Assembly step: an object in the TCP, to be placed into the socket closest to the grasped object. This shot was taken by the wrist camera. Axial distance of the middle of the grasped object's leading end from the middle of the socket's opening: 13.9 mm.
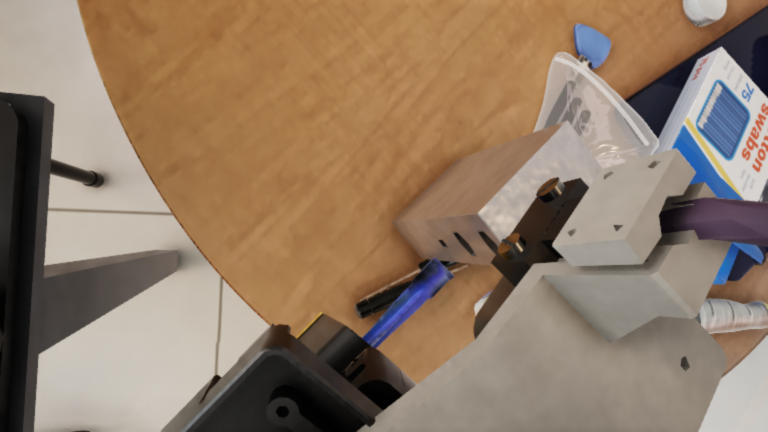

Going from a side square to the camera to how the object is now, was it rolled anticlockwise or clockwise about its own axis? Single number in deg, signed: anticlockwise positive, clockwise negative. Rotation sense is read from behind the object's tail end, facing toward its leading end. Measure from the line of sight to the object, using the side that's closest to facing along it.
-19
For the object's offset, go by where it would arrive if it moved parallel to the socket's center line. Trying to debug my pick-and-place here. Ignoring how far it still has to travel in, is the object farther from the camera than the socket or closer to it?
Closer
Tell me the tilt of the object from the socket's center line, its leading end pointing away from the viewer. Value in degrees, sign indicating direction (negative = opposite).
-17
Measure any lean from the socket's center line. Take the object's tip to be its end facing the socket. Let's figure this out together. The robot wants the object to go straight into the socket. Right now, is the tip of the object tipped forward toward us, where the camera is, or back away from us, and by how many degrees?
Forward toward us, 17 degrees.
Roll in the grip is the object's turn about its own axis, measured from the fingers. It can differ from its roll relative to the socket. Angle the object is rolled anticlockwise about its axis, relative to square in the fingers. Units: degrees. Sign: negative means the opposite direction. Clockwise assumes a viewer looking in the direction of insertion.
1
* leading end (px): [444, 266]
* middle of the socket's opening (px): [464, 244]
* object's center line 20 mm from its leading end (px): [410, 301]
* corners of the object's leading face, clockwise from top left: [434, 256], [453, 274], [454, 276], [435, 257]
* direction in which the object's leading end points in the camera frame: [0.70, -0.72, -0.02]
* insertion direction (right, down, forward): [0.70, -0.66, 0.27]
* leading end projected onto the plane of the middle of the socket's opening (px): [466, 243]
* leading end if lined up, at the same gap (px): [443, 266]
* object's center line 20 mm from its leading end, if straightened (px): [411, 301]
